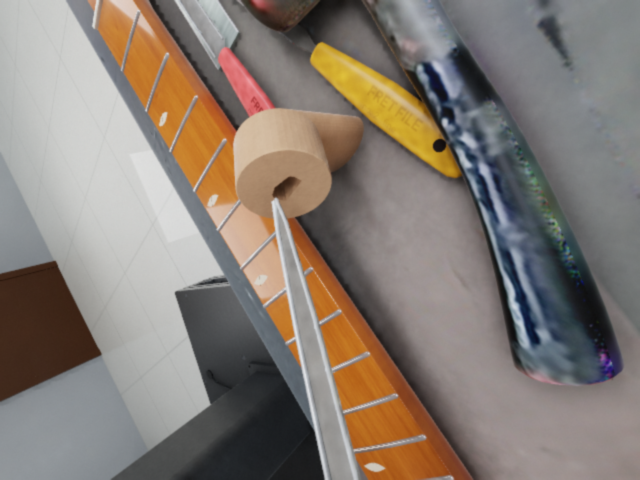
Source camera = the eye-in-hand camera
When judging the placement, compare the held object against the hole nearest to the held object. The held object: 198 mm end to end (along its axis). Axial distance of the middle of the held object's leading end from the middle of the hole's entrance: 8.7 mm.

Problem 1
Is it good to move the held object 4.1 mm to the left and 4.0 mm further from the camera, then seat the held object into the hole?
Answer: Not yet. That move goes the wrong way. Tilt the held object's back end 4° to the left and 3° nearer to the camera, pivoting on its leading end. Shift the held object 4.1 mm to the right and 4.0 mm further from the camera. Then slide it straight in.
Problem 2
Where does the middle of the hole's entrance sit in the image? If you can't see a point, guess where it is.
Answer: [285, 188]
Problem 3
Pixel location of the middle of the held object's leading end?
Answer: [274, 200]
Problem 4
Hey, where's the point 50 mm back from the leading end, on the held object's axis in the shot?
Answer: [309, 351]
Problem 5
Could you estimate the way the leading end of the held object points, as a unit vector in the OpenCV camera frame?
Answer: [-0.25, -0.82, 0.52]
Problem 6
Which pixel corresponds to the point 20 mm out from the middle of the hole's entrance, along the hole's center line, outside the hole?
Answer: [292, 232]
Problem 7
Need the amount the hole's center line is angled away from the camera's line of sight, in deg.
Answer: 45°
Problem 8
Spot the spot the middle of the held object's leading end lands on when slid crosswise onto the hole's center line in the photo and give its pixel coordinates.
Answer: [288, 206]
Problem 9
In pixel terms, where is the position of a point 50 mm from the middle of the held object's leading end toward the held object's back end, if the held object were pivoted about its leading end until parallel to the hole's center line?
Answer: [295, 351]
